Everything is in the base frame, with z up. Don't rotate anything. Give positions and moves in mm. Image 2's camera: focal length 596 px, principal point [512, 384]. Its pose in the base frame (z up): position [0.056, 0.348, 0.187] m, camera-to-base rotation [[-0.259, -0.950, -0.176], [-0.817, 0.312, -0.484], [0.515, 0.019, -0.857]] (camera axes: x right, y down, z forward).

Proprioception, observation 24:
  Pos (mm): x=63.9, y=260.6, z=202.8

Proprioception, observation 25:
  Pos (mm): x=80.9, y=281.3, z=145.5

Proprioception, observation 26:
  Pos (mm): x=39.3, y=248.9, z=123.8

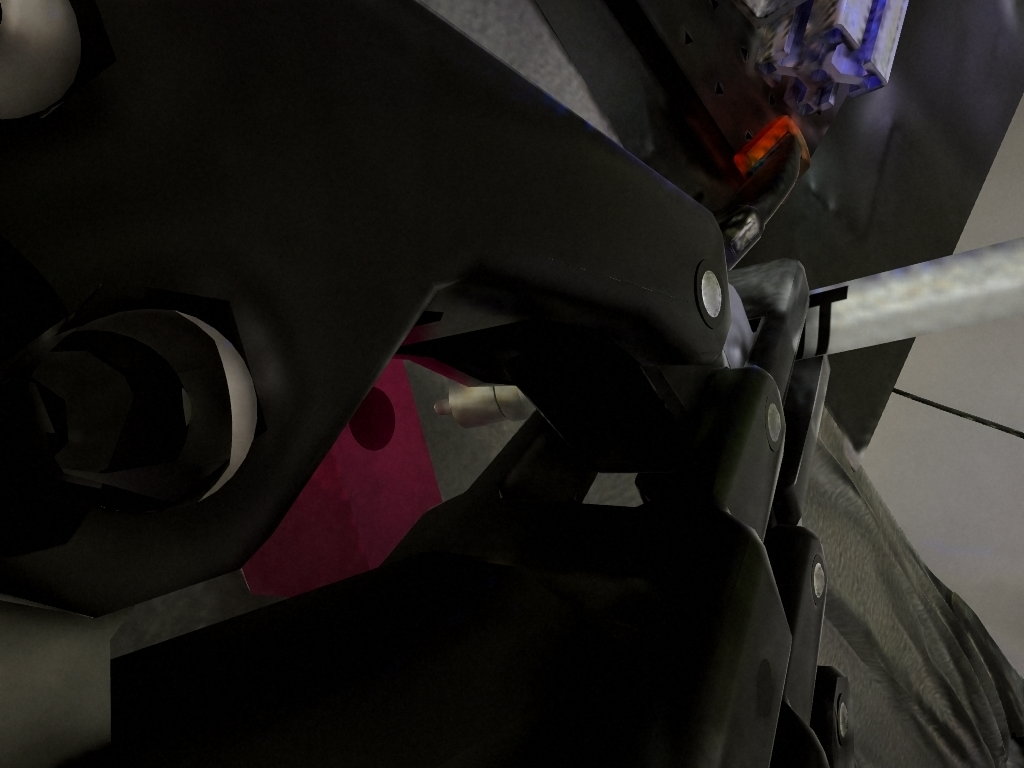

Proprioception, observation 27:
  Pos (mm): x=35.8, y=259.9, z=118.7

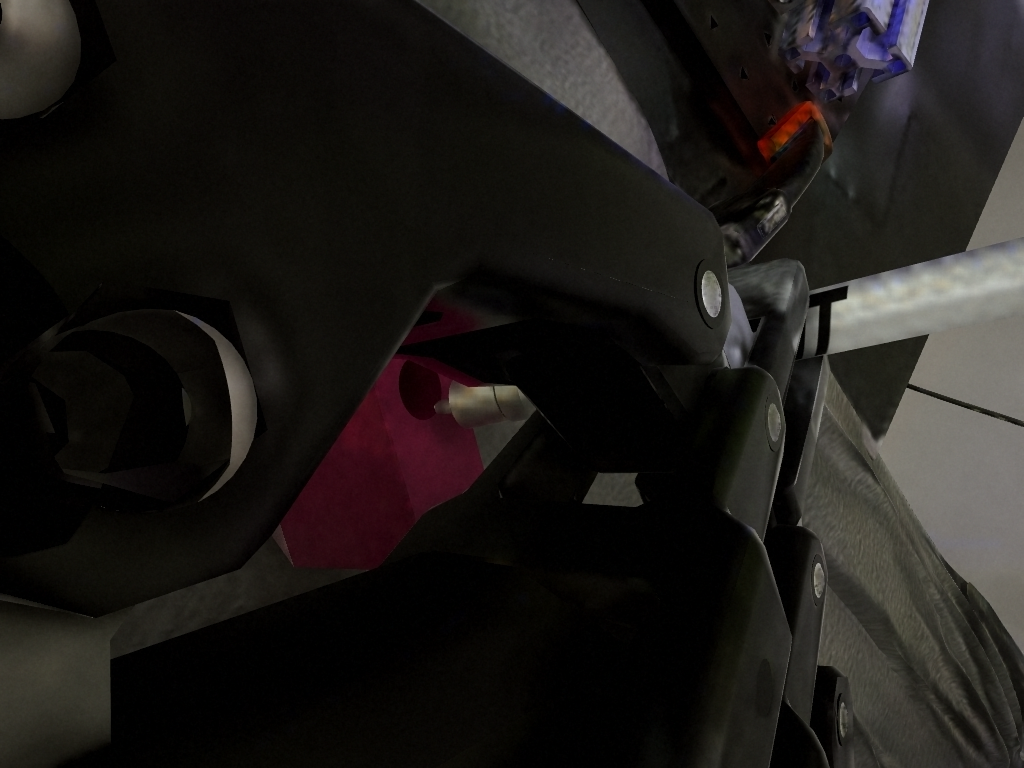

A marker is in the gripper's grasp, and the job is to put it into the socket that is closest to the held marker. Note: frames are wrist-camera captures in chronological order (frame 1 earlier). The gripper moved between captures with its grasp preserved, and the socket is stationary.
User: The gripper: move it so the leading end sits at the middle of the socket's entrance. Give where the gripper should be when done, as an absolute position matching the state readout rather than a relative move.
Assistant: x=41.1, y=261.0, z=116.7
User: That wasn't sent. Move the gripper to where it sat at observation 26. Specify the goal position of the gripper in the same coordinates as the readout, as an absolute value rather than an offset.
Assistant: x=39.3, y=248.9, z=123.8
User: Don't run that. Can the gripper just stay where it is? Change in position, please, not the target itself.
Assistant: x=0.0, y=0.0, z=0.0
